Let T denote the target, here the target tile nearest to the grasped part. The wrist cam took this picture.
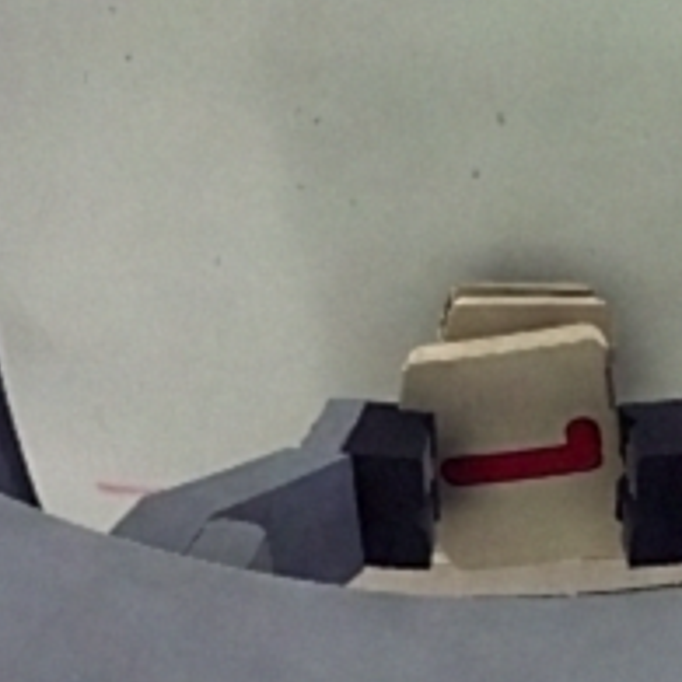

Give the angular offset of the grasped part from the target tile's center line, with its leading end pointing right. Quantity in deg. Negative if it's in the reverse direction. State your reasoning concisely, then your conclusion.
Leading end at (516, 448)
10 mm back along its center line: (517, 487)
If it were straight, that would be at (517, 475)
The difference has a component of 1.4 px left
At about 8.01 px/mm, that's 1.4 / 8.01 = 0.2 mm
Its rear end leans asin(0.2 / 10) = 1° that way, so its leading end points right
=> +1

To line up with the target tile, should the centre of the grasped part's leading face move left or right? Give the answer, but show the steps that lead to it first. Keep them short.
Leading end at (516, 448), target tile at (525, 409)
Gap along the axis ≈ 13.9 mm
Pushed straight on, it lands at (515, 418)
Its miss has a component of 10.3 px left
Scale that way ≈ 6.26 px/mm
Offset = 10.3 / 6.26 = 1.6 mm
=> Right

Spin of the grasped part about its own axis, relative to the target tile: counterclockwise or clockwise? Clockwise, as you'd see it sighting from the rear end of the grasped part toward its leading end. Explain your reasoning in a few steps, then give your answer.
Across its leading end, its midline runs from (418, 458) to (616, 432)
Matched to the target tile, that would run from (416, 445) to (617, 446)
So it's rolled about 9° counterclockwise
=> Counterclockwise

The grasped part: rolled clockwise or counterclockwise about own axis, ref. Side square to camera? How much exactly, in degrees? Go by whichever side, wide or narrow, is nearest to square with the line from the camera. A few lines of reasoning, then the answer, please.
Across its leading end, its midline runs from (418, 458) to (616, 432)
Square to the camera, that would run from (416, 446) to (617, 445)
So it's rolled about 9° counterclockwise
=> Counterclockwise, 9°

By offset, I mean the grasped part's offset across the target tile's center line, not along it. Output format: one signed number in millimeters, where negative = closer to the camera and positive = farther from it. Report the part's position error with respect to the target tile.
1.6

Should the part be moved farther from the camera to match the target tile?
No

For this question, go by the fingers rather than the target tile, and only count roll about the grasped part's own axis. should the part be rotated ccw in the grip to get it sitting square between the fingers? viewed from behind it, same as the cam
no

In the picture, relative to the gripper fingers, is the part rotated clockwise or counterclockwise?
It's rotated counterclockwise.

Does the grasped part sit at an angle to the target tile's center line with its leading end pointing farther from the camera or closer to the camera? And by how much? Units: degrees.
Closer, 10°

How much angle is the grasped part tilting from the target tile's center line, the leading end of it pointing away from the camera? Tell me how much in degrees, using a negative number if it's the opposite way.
-10

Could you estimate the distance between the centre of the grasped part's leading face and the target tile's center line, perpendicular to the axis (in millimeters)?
2.3 mm
